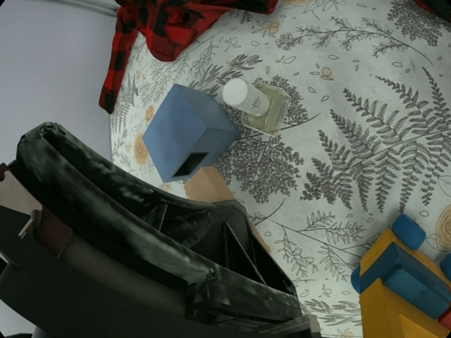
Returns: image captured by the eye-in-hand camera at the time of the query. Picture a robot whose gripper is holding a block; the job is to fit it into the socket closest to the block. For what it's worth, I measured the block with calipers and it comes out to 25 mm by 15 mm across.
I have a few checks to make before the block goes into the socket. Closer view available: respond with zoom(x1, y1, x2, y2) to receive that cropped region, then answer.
zoom(130, 100, 250, 220)
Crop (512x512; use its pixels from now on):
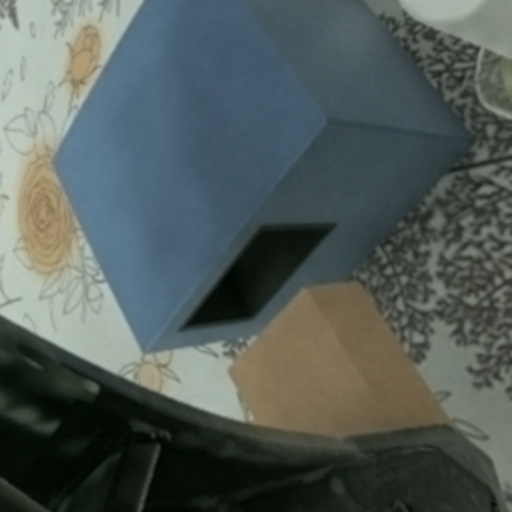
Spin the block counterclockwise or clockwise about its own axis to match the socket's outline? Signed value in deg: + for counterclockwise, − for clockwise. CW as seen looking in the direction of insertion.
1
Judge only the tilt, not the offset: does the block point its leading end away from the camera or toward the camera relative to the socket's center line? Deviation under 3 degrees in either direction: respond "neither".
neither
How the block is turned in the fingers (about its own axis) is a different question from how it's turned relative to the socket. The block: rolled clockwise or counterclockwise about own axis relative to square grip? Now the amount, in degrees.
10 degrees counterclockwise
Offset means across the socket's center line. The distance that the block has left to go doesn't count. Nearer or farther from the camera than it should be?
nearer
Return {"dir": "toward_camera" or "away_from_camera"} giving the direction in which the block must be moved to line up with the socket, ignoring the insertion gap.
{"dir": "away_from_camera"}
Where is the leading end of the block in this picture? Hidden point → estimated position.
x=291, y=325
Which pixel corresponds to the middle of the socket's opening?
x=256, y=277
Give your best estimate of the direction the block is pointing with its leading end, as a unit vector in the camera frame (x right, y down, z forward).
[-0.53, -0.80, 0.29]
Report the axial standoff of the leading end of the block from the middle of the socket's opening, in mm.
17
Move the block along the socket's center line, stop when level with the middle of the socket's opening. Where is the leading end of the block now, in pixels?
x=246, y=251
